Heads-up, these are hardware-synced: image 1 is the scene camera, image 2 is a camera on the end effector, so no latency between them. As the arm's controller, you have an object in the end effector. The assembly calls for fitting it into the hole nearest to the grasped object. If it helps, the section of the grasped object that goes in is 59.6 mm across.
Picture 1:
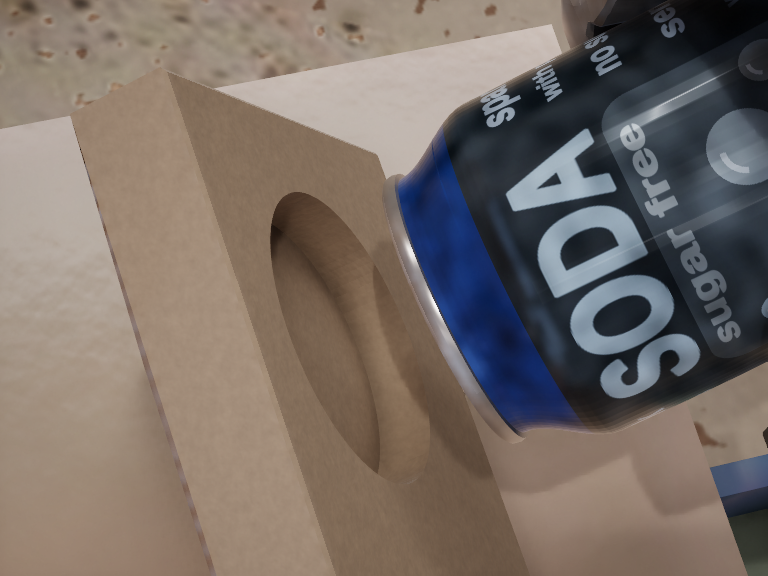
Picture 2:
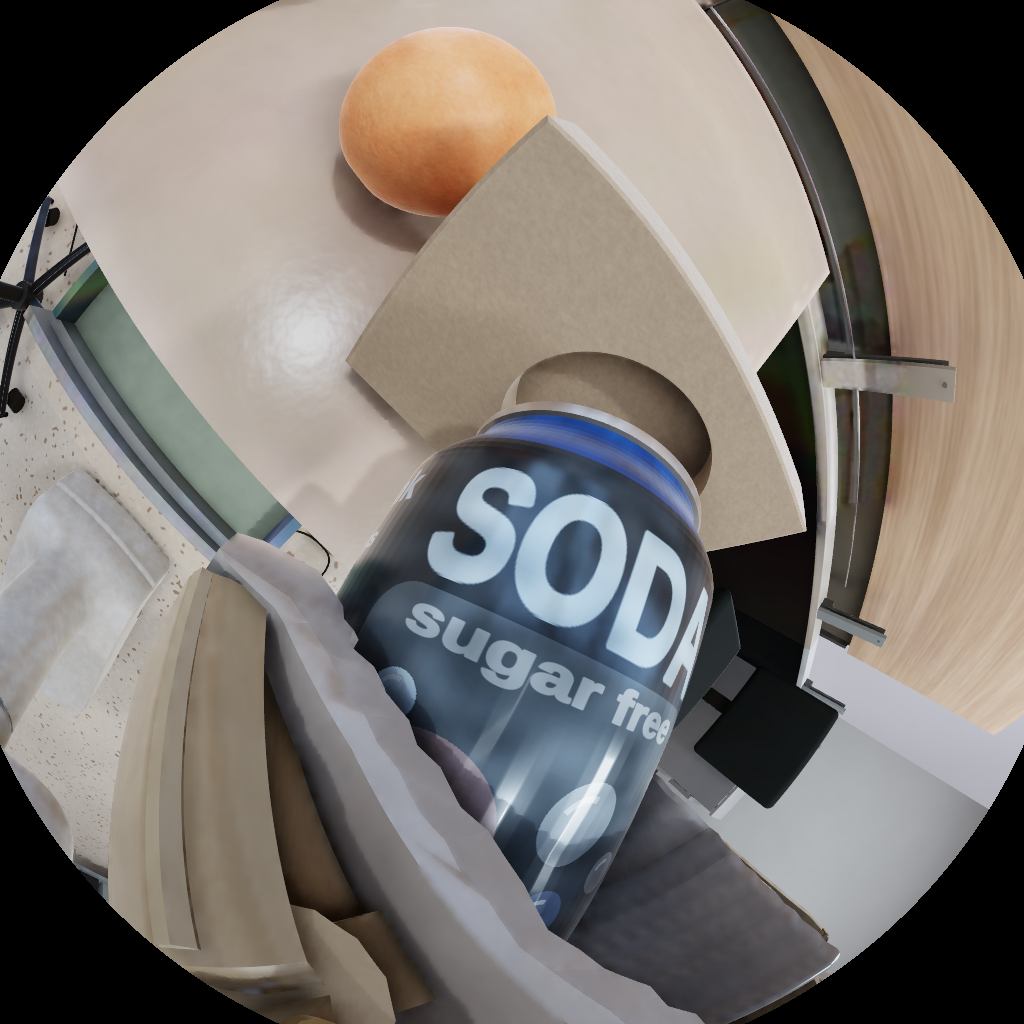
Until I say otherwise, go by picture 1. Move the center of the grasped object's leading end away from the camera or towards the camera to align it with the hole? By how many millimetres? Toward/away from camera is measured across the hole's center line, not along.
away, 4.5 mm

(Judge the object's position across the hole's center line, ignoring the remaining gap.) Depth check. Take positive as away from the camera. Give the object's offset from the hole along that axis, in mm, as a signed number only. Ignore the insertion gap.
-4.5

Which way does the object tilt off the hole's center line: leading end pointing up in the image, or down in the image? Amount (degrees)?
down, 3°

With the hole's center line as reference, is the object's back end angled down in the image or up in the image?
up

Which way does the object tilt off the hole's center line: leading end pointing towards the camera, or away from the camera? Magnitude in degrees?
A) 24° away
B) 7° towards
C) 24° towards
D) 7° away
B

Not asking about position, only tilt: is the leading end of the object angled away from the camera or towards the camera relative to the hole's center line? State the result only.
towards
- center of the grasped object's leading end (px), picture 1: [449, 311]
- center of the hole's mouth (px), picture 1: [355, 335]
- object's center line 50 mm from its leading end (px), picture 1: [698, 191]
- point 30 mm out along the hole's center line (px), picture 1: [493, 276]
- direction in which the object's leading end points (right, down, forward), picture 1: [-0.88, 0.43, 0.20]
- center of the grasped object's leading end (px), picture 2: [582, 493]
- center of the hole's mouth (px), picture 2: [600, 452]
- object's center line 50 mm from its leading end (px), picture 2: [483, 705]
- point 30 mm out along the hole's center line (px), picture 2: [566, 537]
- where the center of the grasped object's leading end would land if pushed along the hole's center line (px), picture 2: [604, 438]
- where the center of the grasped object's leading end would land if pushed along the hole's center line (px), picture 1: [353, 351]

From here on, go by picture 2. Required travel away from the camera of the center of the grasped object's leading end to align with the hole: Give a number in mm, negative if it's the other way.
5.3
